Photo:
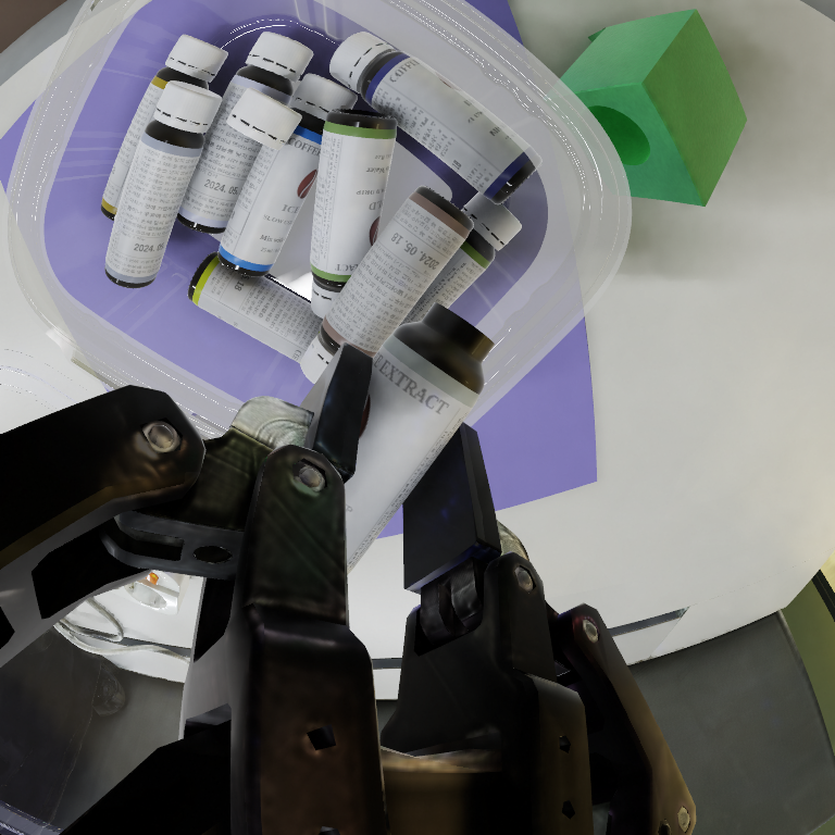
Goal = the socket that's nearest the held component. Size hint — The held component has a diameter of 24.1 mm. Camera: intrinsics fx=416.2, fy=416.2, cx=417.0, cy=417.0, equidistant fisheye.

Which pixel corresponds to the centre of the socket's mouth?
(613, 136)

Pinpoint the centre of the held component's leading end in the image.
(464, 323)

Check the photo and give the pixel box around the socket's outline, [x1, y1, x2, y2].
[578, 105, 650, 165]

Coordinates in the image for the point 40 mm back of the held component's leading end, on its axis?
(363, 468)

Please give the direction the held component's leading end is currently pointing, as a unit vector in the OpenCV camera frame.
[0.57, -0.80, -0.17]

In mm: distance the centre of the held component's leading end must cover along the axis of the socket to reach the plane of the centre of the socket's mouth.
80 mm

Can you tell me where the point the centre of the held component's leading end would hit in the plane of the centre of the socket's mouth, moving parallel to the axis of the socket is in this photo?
(629, 94)

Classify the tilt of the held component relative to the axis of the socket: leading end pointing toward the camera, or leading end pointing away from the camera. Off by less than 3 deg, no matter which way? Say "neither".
neither

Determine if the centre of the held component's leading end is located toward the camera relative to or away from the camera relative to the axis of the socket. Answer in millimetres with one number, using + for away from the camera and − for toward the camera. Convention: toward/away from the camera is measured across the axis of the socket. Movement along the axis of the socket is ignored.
-21

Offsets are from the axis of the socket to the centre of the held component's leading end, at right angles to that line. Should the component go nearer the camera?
No

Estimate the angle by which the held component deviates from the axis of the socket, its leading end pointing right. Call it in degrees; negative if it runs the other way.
0.0
